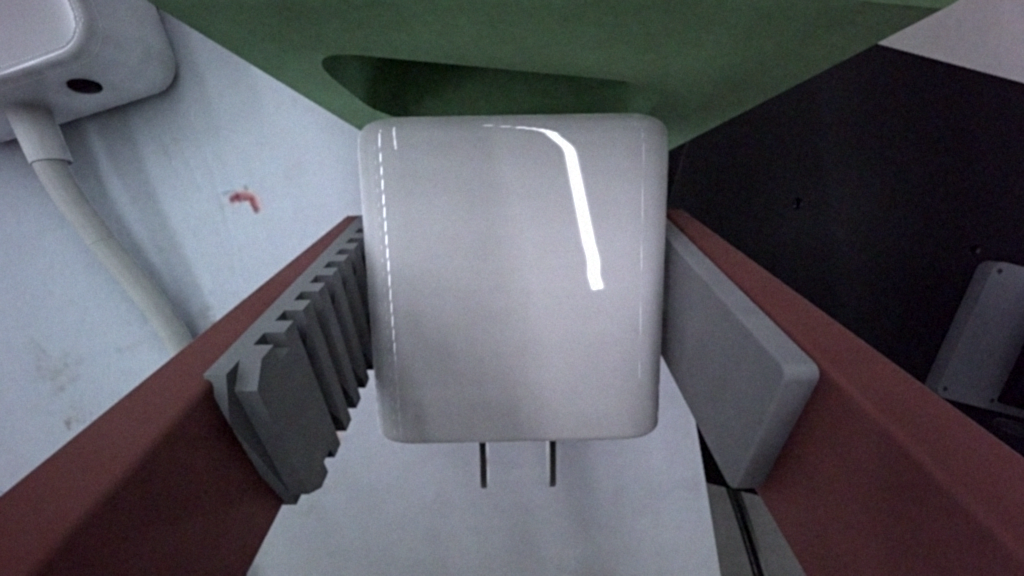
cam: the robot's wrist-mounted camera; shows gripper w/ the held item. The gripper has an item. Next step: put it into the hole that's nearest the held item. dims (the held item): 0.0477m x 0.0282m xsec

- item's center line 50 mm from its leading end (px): [517, 411]
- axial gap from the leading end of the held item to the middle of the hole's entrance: 5.5 mm
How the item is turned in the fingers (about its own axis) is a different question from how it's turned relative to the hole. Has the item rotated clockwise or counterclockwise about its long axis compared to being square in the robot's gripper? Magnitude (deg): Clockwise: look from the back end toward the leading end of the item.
0 degrees
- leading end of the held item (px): [512, 136]
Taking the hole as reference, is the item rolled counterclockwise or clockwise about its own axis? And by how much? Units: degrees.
clockwise, 1 degree
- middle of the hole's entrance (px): [493, 105]
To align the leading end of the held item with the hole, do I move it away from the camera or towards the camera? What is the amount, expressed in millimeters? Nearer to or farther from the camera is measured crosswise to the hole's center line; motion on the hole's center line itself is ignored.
away, 3.0 mm
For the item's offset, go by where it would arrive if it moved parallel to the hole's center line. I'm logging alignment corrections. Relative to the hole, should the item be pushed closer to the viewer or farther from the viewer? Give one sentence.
It should be pushed farther from the viewer.
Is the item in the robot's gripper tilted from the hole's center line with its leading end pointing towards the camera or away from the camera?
away
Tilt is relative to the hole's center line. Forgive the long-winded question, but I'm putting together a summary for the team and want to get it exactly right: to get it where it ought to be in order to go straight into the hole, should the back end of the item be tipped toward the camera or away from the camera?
Away
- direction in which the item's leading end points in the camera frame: [-0.02, -0.99, -0.14]
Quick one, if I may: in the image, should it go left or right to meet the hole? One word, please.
left
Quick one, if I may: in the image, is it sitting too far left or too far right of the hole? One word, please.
right
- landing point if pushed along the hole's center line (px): [515, 102]
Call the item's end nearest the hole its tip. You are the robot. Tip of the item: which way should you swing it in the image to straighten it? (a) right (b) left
a
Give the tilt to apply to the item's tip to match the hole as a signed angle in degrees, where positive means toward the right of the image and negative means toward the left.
+7°
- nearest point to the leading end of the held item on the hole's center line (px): [491, 137]
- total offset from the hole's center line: 4.8 mm
